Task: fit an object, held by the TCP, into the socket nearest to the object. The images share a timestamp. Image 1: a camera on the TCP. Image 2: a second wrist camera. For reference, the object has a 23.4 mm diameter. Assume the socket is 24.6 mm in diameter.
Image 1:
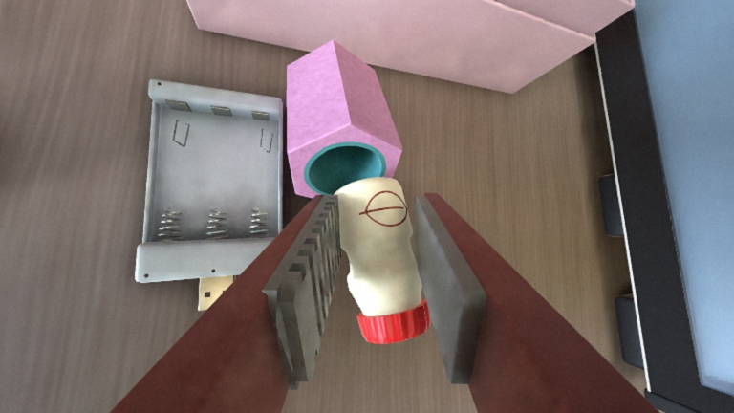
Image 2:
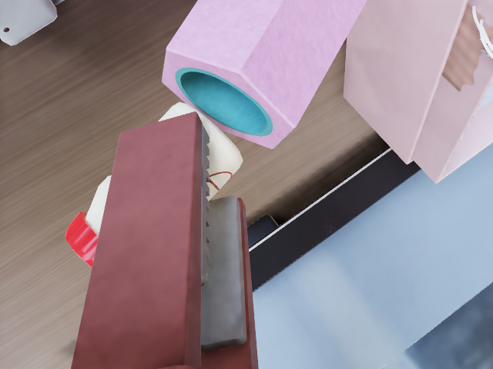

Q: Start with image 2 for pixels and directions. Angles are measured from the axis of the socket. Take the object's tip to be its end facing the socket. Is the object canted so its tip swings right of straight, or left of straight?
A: Right
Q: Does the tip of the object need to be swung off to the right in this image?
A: No.
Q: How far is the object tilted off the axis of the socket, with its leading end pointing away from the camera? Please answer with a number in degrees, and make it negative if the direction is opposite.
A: -12
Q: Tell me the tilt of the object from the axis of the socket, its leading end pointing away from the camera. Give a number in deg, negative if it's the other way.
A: -12
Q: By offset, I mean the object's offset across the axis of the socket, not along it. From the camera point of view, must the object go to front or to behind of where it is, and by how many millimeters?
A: To front, 6.4 mm
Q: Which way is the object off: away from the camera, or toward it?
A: away
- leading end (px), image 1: (365, 188)
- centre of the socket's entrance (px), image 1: (346, 173)
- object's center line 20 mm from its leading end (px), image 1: (378, 247)
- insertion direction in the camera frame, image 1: [-0.18, -0.84, 0.52]
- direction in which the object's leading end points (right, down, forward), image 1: [-0.21, -0.95, 0.25]
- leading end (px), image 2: (213, 129)
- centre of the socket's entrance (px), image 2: (223, 103)
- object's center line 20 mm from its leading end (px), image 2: (160, 186)
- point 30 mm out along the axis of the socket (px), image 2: (160, 206)
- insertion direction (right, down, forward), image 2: [0.48, -0.84, 0.26]
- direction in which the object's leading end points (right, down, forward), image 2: [0.67, -0.74, 0.07]
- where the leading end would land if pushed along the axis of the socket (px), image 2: (222, 114)
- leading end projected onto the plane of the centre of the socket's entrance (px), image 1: (363, 177)
